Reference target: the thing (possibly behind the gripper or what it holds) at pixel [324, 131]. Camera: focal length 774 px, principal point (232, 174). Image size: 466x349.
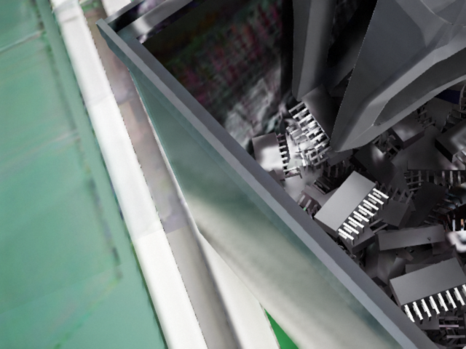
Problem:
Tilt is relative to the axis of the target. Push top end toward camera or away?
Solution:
away

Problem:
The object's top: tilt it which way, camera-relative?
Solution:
Away from the camera.

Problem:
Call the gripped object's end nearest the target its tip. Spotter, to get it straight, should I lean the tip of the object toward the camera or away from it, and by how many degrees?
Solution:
Toward the camera, 18°

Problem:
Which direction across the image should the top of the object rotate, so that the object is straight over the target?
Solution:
Right

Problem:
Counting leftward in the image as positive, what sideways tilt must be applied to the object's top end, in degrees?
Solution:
-4°
